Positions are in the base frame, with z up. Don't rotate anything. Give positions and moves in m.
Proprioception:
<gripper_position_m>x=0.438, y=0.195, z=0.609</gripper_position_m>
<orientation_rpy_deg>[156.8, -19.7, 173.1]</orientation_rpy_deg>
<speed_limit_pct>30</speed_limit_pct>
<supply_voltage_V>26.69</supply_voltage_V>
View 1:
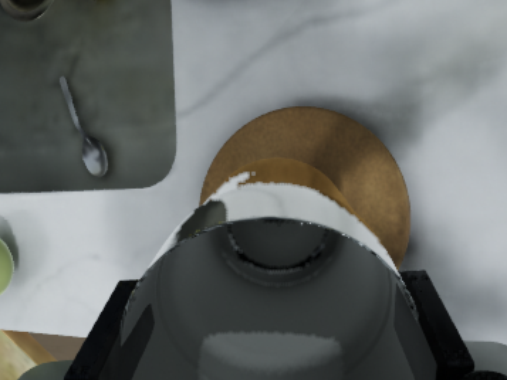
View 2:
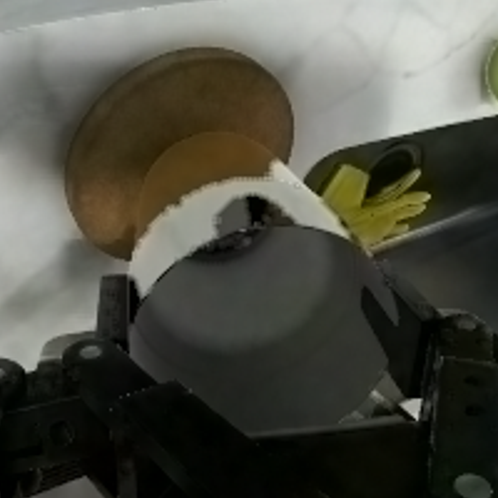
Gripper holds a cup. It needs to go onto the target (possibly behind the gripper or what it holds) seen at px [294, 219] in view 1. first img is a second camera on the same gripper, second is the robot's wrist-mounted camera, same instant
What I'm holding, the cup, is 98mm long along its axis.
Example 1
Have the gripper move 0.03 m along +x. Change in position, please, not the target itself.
x=0.030, y=0.000, z=0.000
